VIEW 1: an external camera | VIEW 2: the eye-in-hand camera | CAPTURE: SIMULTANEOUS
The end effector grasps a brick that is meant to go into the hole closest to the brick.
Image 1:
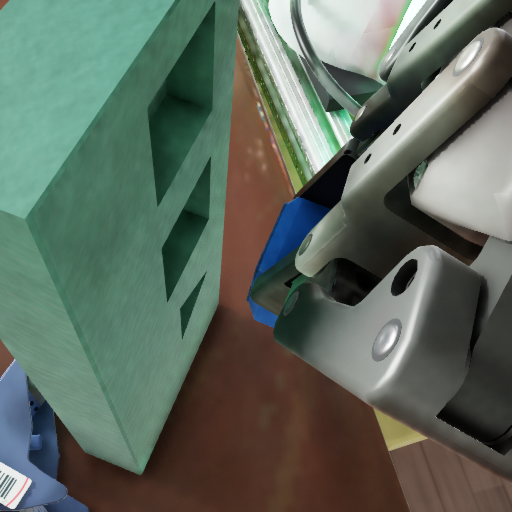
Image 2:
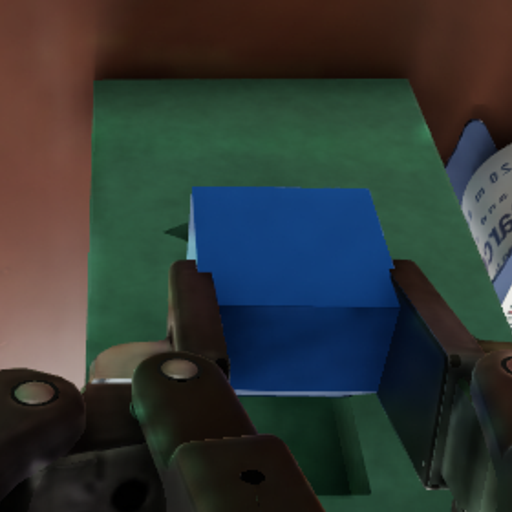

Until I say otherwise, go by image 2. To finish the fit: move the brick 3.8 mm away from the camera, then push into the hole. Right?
No. Swing the brick's back end 3° towards the camera, pivoting on its leading end. Then make that move, and guide it straight in.
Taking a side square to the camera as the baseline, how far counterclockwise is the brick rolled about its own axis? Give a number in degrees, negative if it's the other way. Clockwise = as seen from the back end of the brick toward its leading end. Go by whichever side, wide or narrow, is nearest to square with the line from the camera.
12
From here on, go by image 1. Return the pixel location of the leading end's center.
(265, 252)
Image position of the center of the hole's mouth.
(188, 231)
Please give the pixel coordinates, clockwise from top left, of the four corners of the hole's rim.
(211, 155), (209, 218), (167, 303), (161, 248)
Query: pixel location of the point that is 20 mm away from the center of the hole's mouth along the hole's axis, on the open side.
(245, 252)
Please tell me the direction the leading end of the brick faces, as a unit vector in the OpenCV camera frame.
[-0.92, -0.38, 0.06]
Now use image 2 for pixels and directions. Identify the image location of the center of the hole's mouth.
(263, 418)
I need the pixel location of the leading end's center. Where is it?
(276, 344)
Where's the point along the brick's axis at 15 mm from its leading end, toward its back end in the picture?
(285, 281)
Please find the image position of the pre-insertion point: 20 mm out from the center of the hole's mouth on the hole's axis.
(273, 351)
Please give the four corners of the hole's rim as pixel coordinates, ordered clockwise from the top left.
(168, 351), (338, 349), (371, 495), (177, 496)
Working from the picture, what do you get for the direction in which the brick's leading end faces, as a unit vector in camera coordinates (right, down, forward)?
[-0.01, 0.78, 0.62]
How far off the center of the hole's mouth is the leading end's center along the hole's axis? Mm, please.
26.3 mm
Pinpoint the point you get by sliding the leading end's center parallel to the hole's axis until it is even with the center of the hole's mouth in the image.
(262, 433)
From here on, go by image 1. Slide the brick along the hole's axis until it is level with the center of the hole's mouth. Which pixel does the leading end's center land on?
(188, 224)
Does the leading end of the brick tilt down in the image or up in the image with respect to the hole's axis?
up
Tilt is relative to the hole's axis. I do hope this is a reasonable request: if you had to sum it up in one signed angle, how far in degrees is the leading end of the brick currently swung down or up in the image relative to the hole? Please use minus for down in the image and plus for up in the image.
+2°
